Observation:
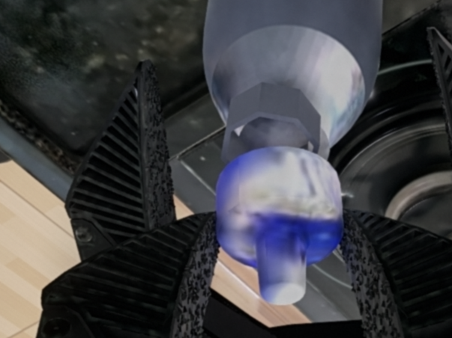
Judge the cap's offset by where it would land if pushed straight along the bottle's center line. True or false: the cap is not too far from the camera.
False

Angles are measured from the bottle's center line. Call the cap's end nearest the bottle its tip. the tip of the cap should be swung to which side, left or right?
right

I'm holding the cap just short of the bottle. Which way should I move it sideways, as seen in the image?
Left.

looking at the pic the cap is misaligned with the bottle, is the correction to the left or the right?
to the left

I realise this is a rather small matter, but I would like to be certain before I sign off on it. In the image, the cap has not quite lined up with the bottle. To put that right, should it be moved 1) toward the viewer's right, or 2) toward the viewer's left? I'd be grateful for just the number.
2

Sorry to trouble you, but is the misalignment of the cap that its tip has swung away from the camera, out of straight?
No

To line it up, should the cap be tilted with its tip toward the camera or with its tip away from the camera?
Tilt it 8° with its tip away from the camera.

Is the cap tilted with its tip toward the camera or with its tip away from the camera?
It's tilted 8° with its tip toward the camera.
